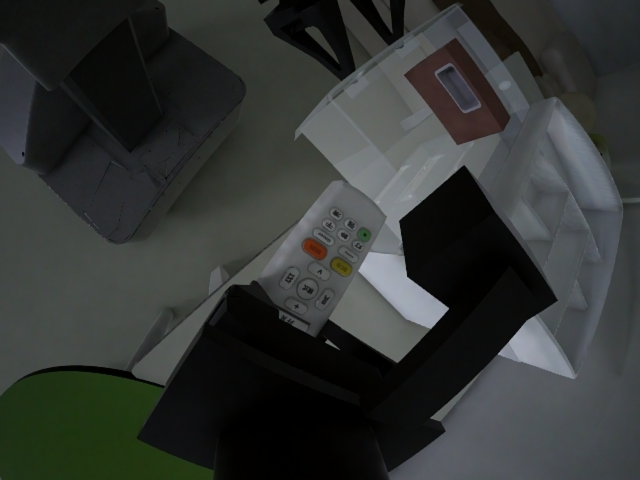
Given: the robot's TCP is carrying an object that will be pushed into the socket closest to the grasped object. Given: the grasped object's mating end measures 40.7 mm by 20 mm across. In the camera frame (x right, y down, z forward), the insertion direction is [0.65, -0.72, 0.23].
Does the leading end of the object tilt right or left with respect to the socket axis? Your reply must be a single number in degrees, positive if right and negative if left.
-8.4
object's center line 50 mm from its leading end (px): (317, 262)
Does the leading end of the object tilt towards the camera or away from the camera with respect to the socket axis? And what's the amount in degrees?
towards, 10.6 deg
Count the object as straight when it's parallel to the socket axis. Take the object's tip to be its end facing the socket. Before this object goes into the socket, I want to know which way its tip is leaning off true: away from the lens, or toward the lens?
Toward the lens
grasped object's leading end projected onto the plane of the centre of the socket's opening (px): (458, 88)
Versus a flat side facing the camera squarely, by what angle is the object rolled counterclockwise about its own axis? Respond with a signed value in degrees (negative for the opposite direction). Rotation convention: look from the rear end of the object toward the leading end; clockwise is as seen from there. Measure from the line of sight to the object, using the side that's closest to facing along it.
-21.5
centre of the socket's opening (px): (458, 88)
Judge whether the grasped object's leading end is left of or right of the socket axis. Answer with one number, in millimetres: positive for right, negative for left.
0.4
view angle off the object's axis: 75.9 deg
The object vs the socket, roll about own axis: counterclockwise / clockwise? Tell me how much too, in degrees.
clockwise, 2.7 deg
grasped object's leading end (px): (362, 195)
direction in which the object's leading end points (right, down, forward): [0.56, -0.83, 0.04]
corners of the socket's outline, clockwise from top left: (435, 74), (451, 65), (480, 104), (463, 111)
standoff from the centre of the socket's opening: 143.6 mm
